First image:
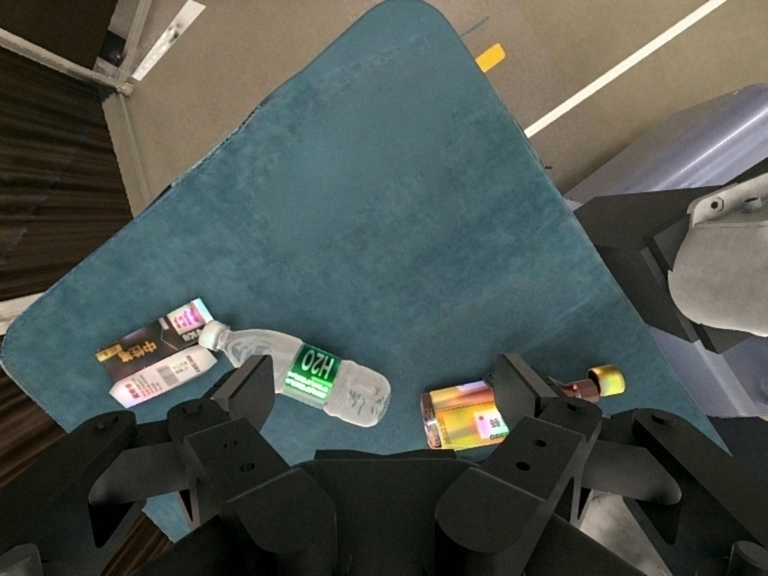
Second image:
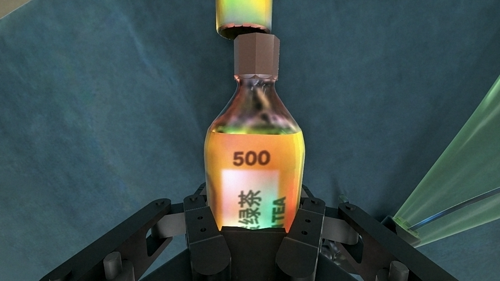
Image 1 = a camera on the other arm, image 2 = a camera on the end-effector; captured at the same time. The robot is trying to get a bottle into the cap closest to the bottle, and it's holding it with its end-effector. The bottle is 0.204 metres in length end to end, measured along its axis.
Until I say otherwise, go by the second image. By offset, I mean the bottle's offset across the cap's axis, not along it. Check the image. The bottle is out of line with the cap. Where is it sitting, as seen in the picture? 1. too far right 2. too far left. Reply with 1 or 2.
1
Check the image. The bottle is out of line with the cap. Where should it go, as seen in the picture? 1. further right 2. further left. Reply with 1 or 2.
2
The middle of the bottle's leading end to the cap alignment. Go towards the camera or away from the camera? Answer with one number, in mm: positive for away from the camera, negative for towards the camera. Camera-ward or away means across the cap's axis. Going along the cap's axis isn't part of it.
+2.6
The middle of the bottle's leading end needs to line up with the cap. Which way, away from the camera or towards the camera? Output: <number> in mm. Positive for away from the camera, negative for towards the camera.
+2.6
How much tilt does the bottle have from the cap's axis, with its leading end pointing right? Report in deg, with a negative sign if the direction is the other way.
0
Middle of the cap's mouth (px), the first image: [594, 382]
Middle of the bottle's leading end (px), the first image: [592, 390]
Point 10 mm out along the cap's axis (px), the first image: [585, 384]
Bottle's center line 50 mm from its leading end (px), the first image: [550, 398]
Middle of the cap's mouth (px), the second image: [244, 34]
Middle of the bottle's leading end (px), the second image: [256, 40]
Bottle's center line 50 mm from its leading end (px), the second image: [255, 121]
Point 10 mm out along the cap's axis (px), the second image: [243, 52]
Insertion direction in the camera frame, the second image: [0.02, -0.96, -0.28]
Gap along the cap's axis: 3.5 mm
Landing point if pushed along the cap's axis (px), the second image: [256, 33]
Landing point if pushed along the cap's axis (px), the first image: [595, 389]
